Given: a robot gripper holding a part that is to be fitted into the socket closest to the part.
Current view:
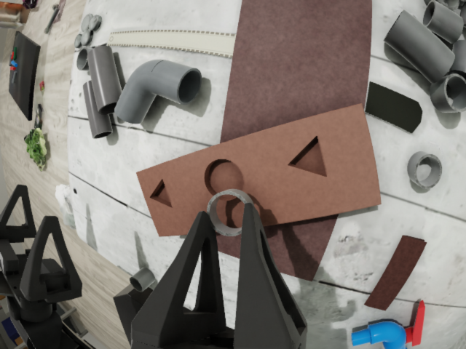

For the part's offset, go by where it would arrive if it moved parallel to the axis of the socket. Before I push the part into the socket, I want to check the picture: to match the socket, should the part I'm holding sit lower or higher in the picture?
higher

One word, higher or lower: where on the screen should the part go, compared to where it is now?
higher

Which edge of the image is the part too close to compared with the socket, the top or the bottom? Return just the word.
bottom

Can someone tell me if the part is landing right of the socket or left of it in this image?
It's landing right of it.

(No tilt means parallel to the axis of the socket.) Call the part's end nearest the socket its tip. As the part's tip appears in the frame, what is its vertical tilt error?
Tip tilted down
